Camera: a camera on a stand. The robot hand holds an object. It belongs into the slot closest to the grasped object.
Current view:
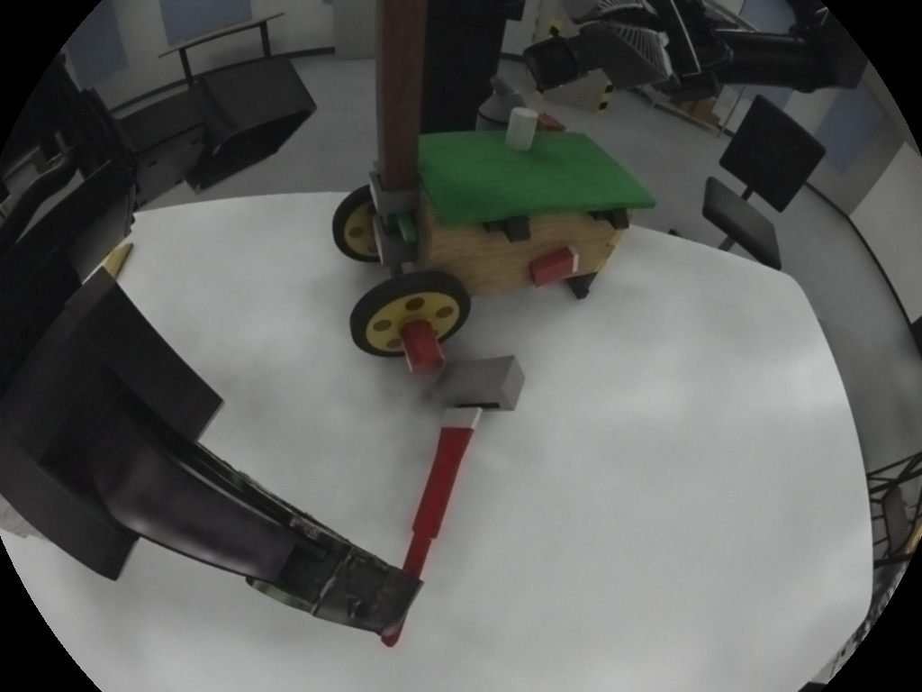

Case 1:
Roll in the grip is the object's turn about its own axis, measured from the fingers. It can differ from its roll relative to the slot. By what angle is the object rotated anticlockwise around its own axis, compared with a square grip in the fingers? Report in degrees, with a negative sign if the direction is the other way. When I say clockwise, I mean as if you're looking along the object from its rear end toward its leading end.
8
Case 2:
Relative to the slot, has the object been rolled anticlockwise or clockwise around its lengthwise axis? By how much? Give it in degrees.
anticlockwise, 10°
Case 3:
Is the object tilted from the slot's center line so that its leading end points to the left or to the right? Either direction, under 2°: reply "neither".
left
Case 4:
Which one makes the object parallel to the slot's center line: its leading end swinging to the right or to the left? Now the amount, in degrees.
right, 7°
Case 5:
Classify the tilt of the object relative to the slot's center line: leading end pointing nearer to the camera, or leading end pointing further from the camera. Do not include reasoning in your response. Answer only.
nearer
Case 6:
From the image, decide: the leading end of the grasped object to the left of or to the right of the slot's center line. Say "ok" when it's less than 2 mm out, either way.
left
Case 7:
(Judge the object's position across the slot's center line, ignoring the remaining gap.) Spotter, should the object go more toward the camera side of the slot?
No
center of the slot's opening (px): x=476, y=406
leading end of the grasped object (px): x=463, y=408
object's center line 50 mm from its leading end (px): x=436, y=493
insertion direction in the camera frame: [0.35, -0.64, 0.68]
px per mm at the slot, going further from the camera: 1.0
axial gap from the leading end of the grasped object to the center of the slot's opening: 7.4 mm
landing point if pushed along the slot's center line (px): x=467, y=399
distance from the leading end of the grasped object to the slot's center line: 7.0 mm
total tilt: 17°
